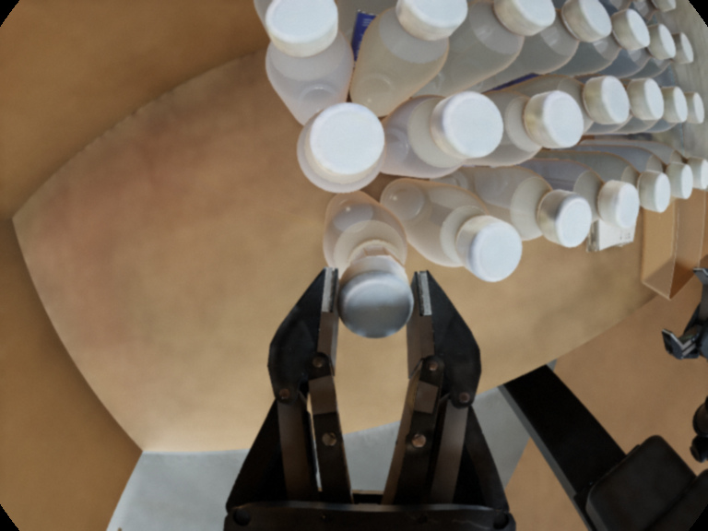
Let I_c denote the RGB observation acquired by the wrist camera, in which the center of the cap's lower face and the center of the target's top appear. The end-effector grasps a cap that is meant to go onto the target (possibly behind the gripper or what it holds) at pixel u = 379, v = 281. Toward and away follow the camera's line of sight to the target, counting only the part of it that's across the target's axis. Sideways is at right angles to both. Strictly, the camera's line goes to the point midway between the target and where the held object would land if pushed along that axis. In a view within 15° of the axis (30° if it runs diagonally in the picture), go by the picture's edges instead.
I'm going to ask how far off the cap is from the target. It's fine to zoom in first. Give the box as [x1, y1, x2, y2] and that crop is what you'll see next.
[310, 240, 430, 360]
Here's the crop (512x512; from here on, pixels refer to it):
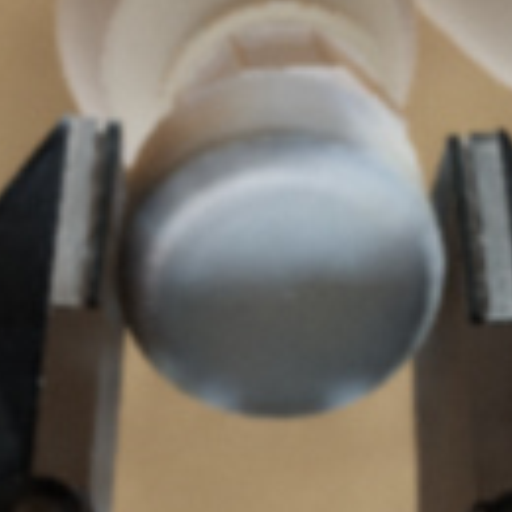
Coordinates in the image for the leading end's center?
[274, 210]
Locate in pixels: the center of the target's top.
[296, 175]
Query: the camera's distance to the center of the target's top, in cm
13.9 cm
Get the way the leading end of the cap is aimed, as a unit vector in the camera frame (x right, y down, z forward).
[0.02, -0.37, 0.93]
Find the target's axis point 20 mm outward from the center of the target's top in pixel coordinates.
[328, 252]
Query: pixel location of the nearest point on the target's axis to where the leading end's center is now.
[302, 191]
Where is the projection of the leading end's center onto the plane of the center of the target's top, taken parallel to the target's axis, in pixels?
[268, 194]
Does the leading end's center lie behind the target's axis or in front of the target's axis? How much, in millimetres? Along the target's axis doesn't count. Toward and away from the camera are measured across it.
0.9 mm behind
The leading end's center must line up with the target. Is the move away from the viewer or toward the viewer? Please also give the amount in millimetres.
0.9 mm toward
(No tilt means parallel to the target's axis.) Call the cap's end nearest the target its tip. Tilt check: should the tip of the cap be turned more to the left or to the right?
left
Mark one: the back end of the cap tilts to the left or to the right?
left
